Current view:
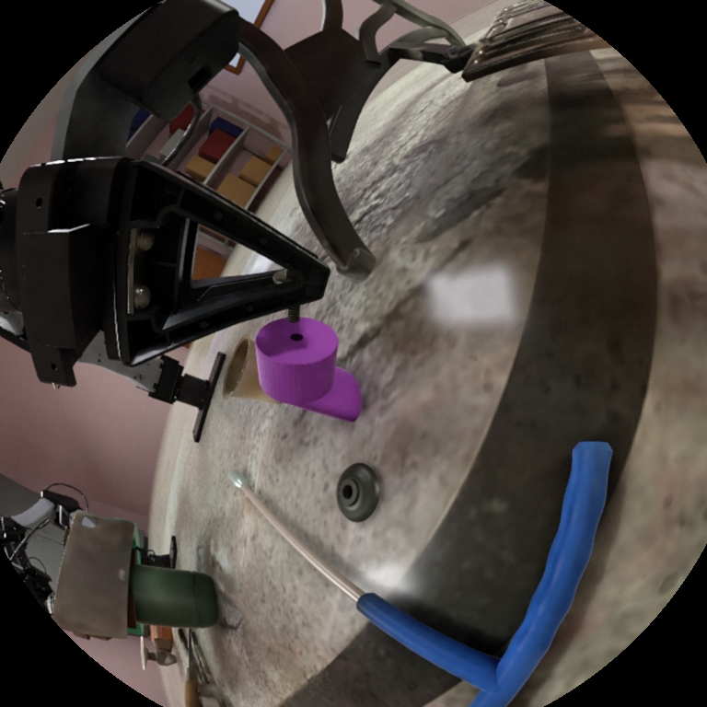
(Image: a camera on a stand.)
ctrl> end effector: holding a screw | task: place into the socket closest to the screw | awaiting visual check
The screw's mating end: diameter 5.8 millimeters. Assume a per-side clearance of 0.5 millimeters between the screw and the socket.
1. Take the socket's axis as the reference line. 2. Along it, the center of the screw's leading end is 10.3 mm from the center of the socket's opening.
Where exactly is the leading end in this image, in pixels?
(293, 321)
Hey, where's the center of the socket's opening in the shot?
(296, 337)
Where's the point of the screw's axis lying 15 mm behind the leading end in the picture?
(294, 292)
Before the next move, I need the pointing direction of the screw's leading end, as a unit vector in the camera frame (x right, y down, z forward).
[-0.15, 0.80, 0.59]
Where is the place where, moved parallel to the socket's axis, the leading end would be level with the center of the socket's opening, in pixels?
(293, 339)
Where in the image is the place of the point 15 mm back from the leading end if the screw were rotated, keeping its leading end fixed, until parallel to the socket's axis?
(294, 292)
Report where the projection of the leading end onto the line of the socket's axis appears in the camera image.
(297, 319)
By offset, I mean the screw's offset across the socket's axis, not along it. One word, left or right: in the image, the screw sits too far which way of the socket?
left
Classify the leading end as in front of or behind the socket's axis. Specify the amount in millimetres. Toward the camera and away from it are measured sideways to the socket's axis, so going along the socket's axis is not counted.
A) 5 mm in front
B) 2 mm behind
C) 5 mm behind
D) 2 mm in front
D
